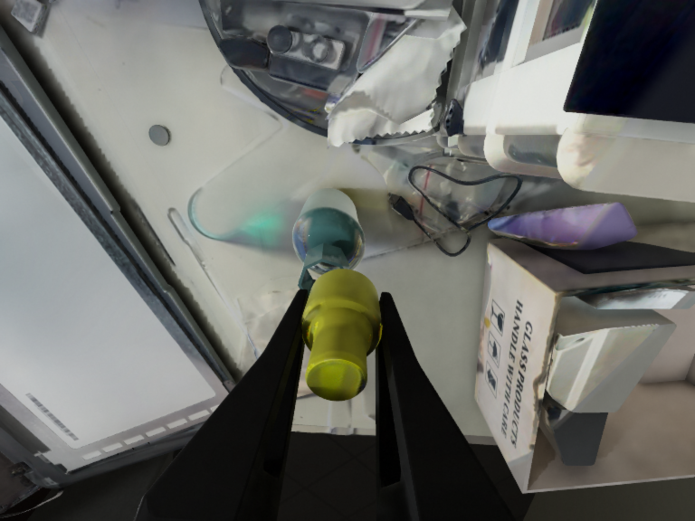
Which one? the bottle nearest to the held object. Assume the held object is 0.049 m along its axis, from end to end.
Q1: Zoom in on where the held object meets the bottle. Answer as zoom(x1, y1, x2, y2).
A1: zoom(240, 230, 430, 420)
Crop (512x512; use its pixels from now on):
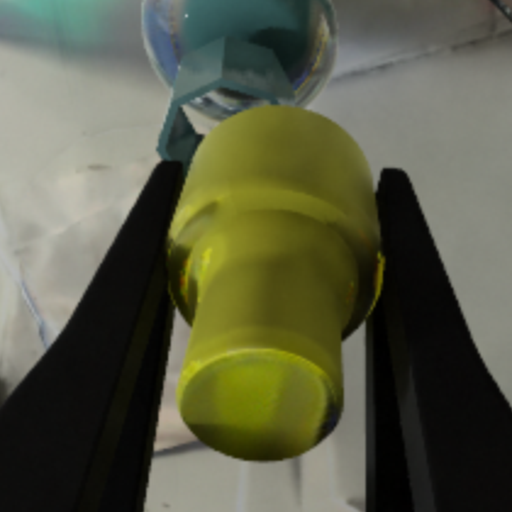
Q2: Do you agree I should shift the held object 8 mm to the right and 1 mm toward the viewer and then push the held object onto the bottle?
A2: No. That move goes the wrong way. Swing the held object's back end 4° to the right, pivoting on its leading end. Move the held object 8 mm to the left and 1 mm toward the viewer. Then push it straight on.
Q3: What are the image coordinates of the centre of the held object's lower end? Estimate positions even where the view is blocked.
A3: [280, 190]
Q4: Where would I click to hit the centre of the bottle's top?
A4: [227, 144]
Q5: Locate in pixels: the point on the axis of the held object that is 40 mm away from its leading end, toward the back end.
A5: [263, 356]
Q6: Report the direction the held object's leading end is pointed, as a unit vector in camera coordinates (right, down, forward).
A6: [0.04, -0.34, 0.94]
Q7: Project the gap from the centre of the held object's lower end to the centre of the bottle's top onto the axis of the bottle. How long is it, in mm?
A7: 14 mm
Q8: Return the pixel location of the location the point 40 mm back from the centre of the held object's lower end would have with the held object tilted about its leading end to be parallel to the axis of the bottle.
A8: [288, 363]
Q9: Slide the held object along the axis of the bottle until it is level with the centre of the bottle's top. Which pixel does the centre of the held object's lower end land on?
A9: [278, 150]
